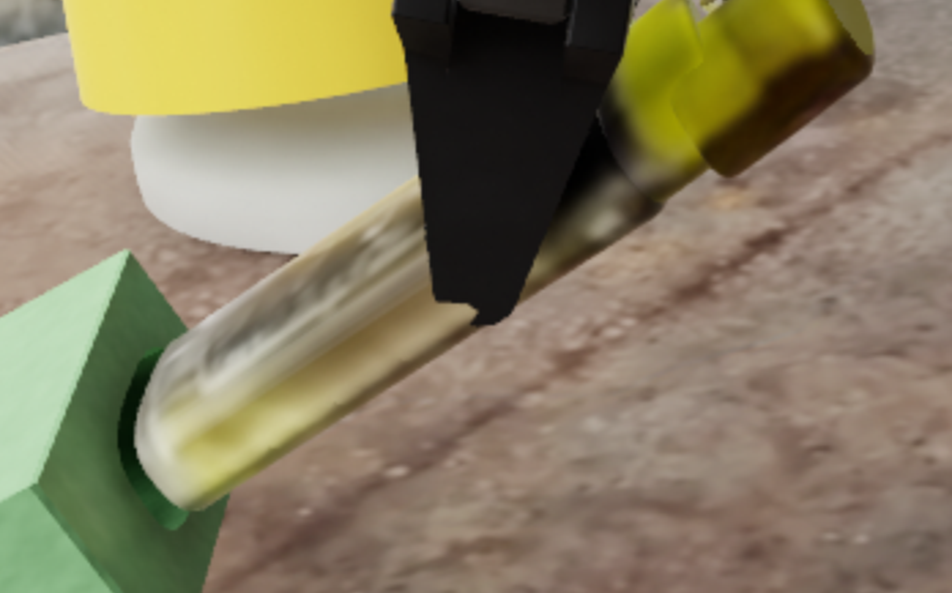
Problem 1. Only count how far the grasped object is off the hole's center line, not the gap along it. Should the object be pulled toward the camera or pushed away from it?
pushed
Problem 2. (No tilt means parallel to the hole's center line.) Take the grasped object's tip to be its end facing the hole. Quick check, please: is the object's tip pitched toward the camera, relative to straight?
No
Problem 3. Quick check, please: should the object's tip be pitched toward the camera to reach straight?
Yes
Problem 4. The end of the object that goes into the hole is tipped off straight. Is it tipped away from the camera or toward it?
away
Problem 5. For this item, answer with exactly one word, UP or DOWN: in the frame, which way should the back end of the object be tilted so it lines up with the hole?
DOWN
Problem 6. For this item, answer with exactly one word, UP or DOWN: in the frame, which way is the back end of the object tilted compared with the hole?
UP
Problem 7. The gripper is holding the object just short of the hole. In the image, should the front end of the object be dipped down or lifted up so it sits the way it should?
up
